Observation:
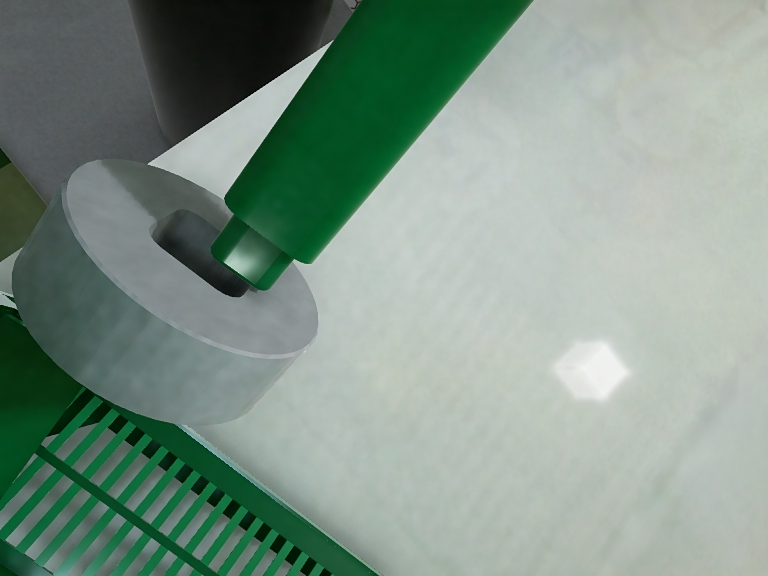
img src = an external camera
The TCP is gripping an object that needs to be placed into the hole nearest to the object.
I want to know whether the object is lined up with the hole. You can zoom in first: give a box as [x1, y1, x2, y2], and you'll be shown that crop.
[80, 0, 540, 460]
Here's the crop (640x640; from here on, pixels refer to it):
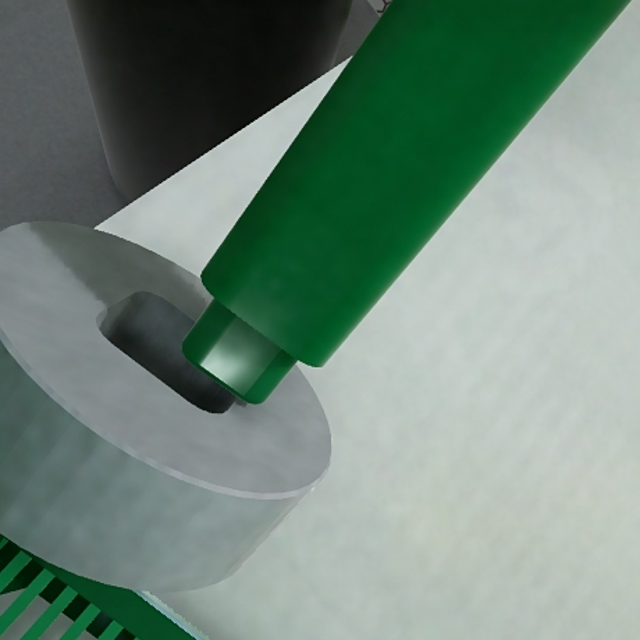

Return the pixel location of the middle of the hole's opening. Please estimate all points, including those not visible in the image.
(180, 349)

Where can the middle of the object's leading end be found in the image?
(230, 363)

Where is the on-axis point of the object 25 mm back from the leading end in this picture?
(315, 252)

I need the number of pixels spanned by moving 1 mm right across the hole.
6.4

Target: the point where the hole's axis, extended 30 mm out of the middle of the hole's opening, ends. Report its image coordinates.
(289, 206)

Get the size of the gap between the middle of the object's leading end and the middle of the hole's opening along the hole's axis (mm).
2.0

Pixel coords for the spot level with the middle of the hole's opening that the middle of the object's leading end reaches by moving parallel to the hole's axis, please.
(223, 371)

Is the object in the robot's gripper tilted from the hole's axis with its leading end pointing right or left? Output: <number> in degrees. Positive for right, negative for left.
1

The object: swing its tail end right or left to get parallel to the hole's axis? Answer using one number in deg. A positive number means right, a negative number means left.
1

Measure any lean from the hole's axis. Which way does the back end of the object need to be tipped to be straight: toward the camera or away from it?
The back end needs to be tipped away from the camera.

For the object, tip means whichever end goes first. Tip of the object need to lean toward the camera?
Yes

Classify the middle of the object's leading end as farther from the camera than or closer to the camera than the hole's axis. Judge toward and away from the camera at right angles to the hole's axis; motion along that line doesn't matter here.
Farther
